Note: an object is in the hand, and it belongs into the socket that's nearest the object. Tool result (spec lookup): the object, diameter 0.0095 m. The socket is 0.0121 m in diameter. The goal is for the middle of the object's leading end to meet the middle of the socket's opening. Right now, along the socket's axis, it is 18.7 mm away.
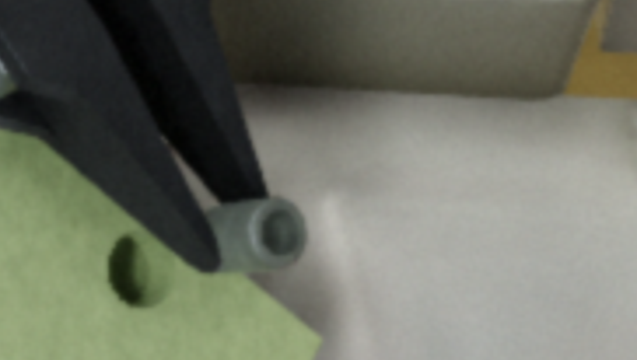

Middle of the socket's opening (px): (142, 269)
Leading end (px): (218, 239)
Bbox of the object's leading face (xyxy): [189, 205, 246, 274]
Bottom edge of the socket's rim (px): (146, 308)
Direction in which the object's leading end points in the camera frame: [-0.47, -0.01, 0.88]
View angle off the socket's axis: 29 deg
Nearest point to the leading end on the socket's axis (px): (207, 263)
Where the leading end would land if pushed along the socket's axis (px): (153, 248)
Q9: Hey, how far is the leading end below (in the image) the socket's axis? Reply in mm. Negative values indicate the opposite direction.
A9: -3
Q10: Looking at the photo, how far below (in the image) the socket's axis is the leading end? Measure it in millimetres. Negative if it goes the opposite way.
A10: -3
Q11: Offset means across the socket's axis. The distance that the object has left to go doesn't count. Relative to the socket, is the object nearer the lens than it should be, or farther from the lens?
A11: Farther
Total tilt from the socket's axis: 1 deg
